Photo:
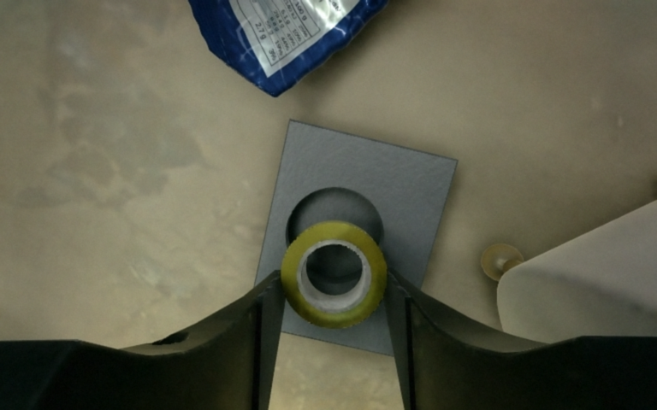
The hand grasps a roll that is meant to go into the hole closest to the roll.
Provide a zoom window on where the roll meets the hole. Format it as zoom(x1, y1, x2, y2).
zoom(160, 120, 430, 390)
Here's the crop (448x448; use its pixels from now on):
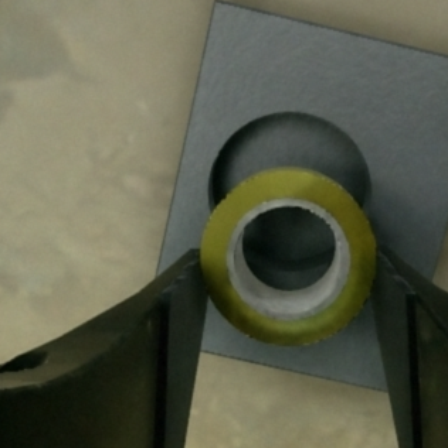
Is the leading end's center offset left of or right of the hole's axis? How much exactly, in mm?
Left, 1 mm
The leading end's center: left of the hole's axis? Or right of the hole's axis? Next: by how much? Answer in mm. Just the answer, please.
Left, 1 mm
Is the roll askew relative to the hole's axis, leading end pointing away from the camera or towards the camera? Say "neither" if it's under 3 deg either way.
Away
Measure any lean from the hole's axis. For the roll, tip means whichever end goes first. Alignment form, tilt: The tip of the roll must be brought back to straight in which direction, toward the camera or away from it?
The tip must be brought back 6° toward the camera.
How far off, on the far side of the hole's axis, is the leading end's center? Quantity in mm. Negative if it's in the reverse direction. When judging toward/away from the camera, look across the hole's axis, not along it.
14
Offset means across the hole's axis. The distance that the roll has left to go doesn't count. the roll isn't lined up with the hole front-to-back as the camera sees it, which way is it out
back, away from the camera
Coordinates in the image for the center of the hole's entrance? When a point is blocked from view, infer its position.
(289, 193)
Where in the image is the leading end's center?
(288, 244)
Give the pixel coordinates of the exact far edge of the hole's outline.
(295, 271)
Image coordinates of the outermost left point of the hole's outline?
(208, 198)
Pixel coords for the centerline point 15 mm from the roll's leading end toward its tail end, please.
(288, 257)
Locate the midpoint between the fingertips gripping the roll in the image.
(288, 238)
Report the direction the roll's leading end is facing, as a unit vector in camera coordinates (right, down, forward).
[0.03, -0.02, 1.00]
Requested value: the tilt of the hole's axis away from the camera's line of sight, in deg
14 deg
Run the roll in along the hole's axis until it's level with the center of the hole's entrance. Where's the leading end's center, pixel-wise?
(288, 234)
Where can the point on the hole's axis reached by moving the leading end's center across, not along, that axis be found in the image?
(290, 200)
